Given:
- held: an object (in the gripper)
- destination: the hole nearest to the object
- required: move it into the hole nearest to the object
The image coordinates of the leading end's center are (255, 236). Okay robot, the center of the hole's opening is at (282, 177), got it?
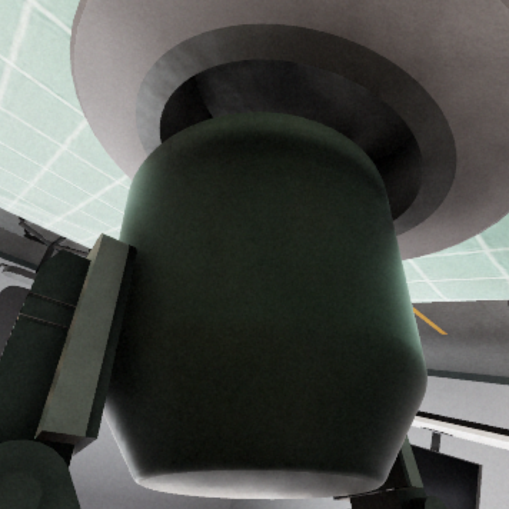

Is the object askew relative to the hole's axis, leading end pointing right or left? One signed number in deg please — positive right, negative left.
-12

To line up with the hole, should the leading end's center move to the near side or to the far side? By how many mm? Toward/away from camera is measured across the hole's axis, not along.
Near side, 5 mm

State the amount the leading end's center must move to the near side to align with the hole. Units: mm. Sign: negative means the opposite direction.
+5

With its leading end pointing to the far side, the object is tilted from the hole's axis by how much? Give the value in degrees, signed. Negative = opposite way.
+20

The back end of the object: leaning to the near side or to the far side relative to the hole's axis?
Near side
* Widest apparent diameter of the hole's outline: 269 px
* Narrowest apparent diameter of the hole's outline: 171 px
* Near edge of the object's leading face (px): (274, 112)
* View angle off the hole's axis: 55°
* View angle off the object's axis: 46°
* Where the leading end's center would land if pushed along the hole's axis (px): (270, 184)
